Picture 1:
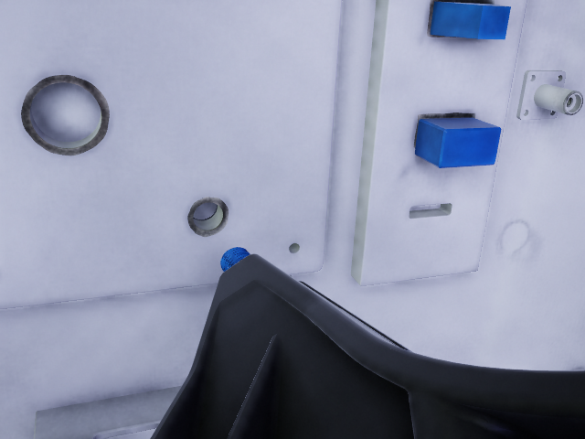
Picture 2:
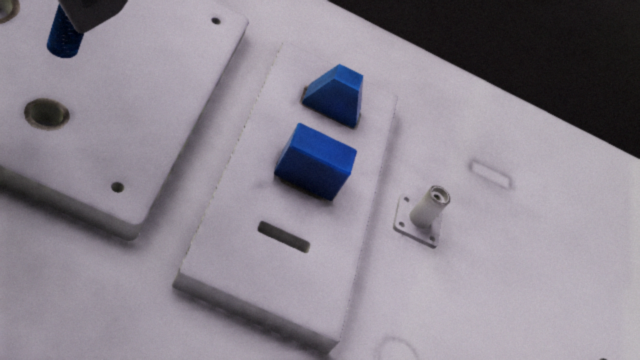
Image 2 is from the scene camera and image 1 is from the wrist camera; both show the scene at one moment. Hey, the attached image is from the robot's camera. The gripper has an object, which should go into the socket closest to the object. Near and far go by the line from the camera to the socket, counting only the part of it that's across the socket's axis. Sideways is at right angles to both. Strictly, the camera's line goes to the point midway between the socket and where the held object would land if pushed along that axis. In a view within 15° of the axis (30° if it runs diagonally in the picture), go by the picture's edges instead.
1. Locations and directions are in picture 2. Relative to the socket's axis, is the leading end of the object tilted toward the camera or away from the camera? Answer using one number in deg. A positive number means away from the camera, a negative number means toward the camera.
-2

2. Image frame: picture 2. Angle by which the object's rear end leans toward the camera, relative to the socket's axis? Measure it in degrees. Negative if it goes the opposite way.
-2

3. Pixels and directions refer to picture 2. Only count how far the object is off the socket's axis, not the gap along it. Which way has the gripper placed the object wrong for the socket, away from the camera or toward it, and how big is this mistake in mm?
Toward the camera, 2 mm.

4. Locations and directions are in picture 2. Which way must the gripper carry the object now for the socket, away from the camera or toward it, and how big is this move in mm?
Away from the camera, 2 mm.

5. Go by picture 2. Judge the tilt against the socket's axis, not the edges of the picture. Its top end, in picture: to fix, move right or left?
left
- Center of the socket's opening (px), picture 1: [208, 216]
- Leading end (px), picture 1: [234, 260]
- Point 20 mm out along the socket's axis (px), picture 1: [223, 242]
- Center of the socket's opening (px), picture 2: [46, 114]
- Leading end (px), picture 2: [62, 48]
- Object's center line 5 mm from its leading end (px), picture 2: [66, 34]
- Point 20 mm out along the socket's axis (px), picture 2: [56, 66]
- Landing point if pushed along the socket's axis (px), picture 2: [48, 118]
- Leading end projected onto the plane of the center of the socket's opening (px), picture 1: [212, 220]

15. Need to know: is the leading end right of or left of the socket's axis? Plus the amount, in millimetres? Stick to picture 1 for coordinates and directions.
0 mm

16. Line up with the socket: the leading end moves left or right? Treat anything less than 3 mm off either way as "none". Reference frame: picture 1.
none
